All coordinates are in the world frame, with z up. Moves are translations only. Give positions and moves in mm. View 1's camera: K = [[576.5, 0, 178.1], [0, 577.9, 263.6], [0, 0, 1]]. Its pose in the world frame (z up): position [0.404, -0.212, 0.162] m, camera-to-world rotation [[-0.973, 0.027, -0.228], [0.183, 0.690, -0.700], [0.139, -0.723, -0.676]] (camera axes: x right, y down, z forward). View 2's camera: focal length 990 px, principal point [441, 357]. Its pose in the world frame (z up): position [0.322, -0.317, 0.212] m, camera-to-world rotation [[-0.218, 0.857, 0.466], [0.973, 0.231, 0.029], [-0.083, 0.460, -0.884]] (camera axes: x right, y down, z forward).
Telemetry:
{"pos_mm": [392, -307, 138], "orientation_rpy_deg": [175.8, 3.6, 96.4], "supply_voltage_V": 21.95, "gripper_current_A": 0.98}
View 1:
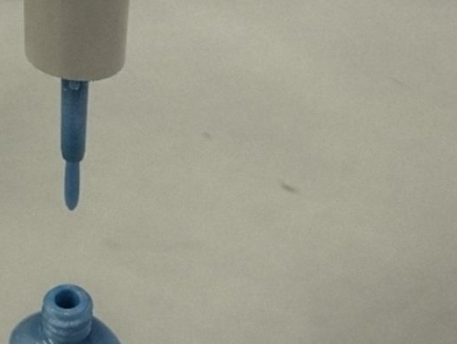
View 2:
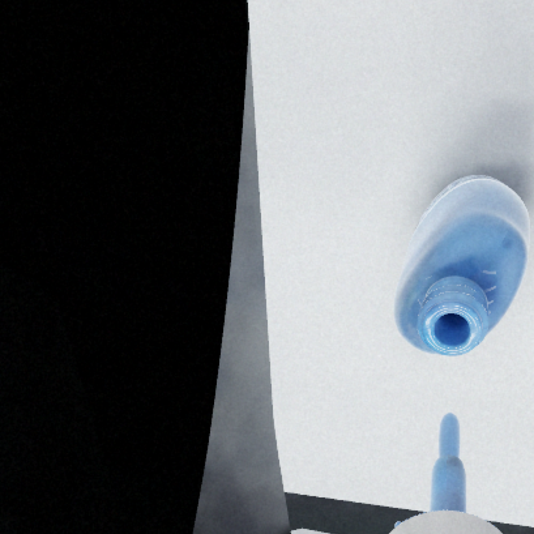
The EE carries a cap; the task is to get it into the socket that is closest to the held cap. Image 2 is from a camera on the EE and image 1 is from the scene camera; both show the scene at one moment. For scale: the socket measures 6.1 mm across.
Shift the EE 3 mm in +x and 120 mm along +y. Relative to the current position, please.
[3, 120, 0]
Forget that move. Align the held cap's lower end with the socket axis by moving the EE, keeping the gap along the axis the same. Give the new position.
[392, -309, 138]
